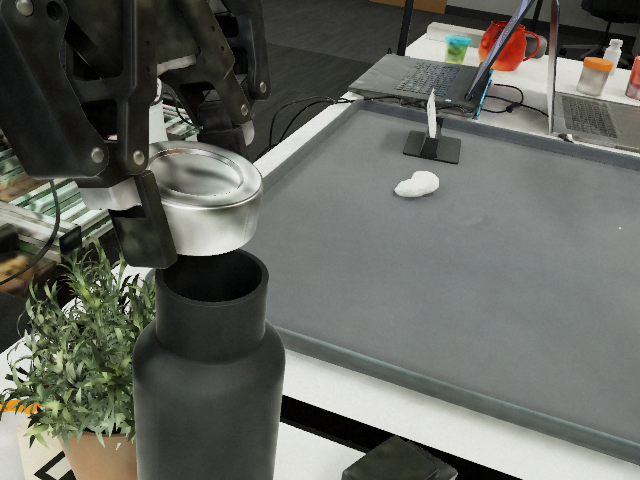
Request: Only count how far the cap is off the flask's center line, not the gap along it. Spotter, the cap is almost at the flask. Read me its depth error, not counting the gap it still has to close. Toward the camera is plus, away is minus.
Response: -8 mm
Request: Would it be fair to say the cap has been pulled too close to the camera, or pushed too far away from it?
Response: pushed
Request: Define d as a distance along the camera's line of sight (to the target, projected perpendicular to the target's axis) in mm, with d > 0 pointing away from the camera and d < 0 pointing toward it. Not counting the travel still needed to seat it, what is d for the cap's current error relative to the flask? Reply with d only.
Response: 8
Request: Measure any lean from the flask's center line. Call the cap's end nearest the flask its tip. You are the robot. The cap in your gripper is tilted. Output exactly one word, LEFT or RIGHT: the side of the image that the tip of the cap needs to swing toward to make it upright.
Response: RIGHT
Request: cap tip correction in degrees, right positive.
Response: 6
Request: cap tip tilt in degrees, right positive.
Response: -6
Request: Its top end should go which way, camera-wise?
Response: Away from the camera.
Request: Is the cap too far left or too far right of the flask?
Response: left
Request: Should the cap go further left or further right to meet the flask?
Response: right
